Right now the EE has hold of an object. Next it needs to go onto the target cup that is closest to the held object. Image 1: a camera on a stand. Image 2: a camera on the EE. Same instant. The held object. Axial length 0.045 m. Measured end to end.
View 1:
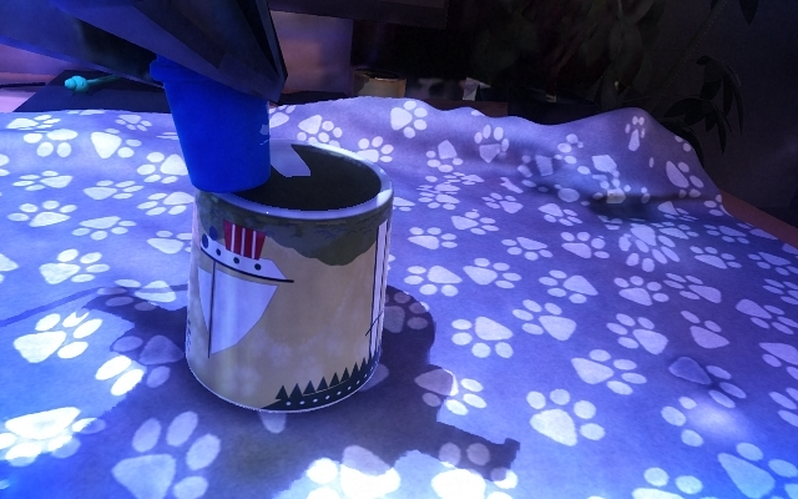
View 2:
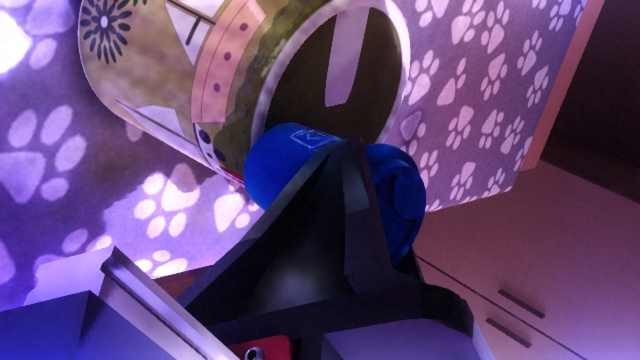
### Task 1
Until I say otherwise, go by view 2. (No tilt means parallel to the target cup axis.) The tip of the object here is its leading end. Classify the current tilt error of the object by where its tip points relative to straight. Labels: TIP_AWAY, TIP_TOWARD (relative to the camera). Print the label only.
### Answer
TIP_AWAY
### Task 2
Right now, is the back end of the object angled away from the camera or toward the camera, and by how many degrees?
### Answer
Toward the camera, 8.2 degrees
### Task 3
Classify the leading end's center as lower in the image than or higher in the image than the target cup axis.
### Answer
lower
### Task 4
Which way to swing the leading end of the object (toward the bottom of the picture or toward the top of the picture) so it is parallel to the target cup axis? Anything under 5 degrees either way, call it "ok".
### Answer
ok
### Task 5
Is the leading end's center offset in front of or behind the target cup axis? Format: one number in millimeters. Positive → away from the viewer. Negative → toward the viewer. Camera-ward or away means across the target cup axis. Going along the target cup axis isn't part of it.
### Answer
-18.2
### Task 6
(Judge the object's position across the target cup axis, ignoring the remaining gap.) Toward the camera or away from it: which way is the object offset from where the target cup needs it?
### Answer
Toward
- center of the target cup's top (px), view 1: (298, 174)
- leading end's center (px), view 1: (231, 180)
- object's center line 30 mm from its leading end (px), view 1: (218, 93)
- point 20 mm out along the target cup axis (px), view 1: (300, 125)
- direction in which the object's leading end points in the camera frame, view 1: [0.01, 0.89, 0.45]
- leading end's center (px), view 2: (278, 164)
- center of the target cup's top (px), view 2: (337, 104)
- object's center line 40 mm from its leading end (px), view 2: (370, 217)
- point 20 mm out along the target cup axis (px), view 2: (384, 127)
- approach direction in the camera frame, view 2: [-0.71, -0.42, 0.56]
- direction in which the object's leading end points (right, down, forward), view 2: [-0.64, -0.36, 0.68]
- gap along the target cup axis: 4.5 mm
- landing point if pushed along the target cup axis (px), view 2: (268, 158)
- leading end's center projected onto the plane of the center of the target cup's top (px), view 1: (232, 192)
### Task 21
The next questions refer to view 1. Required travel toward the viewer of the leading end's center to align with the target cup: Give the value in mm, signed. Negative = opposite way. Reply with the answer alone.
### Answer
-19.8
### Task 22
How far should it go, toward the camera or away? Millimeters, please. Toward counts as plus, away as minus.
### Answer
-19.8 mm
